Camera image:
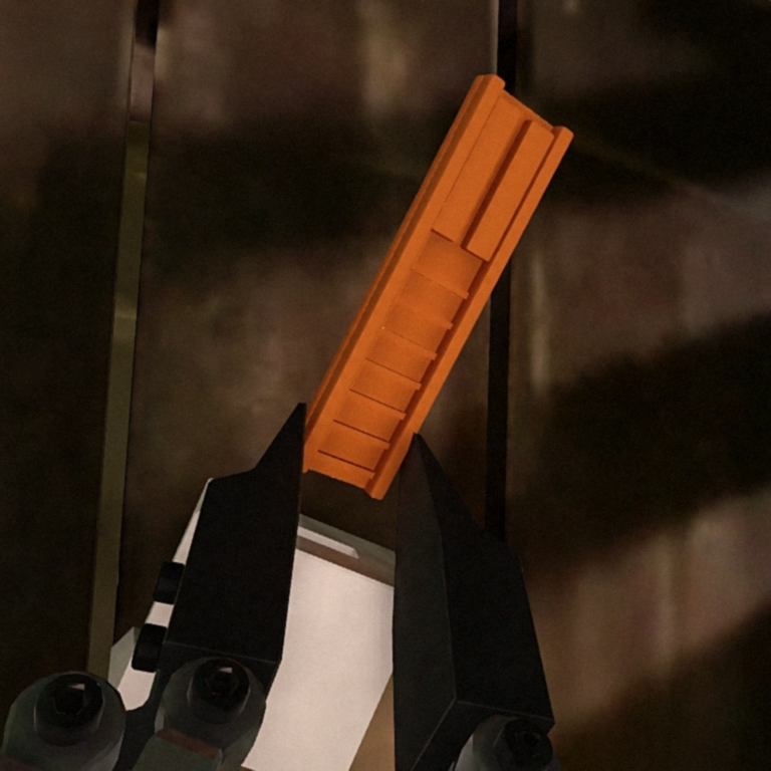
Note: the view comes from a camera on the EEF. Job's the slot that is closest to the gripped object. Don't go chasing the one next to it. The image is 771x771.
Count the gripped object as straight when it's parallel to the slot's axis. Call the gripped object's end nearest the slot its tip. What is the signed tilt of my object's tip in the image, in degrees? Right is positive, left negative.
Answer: -3.4°
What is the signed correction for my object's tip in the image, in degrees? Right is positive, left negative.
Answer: 3.4°
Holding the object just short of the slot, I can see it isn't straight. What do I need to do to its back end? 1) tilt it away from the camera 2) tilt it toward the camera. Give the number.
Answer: 1
